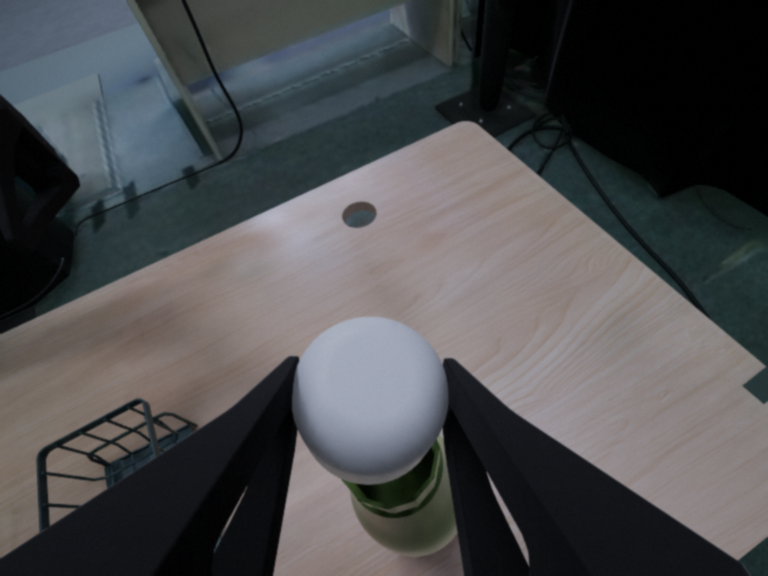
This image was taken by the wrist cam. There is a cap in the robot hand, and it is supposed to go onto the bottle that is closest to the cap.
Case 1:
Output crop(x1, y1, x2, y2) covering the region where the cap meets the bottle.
crop(250, 306, 520, 576)
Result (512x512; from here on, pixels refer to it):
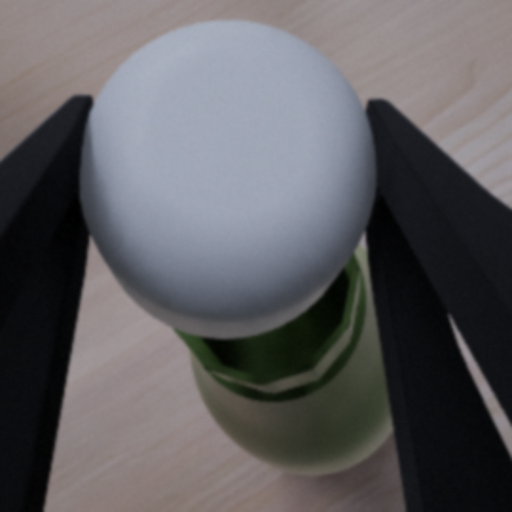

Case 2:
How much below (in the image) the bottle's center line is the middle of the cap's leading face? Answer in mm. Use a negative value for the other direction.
-7.4

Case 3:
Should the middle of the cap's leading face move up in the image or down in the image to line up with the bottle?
down

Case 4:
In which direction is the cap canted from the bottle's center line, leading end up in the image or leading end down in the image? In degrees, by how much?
up, 0.7 degrees

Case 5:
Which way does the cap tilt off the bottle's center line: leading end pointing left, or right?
left

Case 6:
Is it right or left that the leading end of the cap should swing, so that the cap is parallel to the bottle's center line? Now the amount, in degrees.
right, 9.8 degrees
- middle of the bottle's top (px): [259, 273]
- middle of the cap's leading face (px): [226, 195]
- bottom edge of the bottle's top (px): [260, 385]
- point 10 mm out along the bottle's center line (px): [253, 262]
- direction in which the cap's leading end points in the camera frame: [-0.06, 0.52, 0.85]
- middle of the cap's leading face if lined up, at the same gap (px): [241, 241]
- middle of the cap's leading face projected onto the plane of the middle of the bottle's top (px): [246, 233]
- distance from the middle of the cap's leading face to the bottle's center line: 7.9 mm
